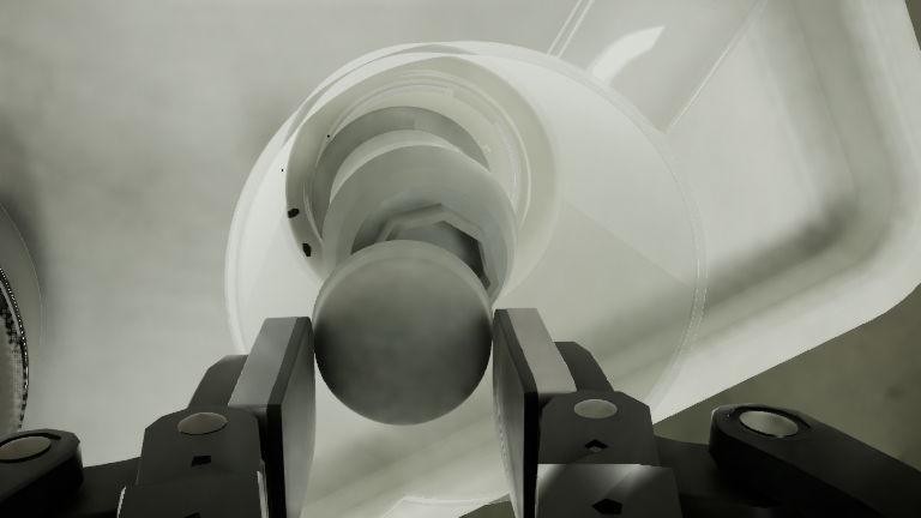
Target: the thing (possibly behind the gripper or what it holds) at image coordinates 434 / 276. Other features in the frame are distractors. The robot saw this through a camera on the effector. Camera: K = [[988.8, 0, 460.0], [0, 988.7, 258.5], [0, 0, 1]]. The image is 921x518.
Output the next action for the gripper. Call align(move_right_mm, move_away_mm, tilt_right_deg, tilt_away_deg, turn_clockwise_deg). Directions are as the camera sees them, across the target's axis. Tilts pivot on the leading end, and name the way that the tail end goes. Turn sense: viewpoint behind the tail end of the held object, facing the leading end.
align(7.8, -1.2, 4, 2, 0)
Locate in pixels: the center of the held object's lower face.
(403, 328)
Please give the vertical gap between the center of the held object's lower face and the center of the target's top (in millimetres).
17.2 mm
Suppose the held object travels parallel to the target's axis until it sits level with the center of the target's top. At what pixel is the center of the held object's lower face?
(395, 295)
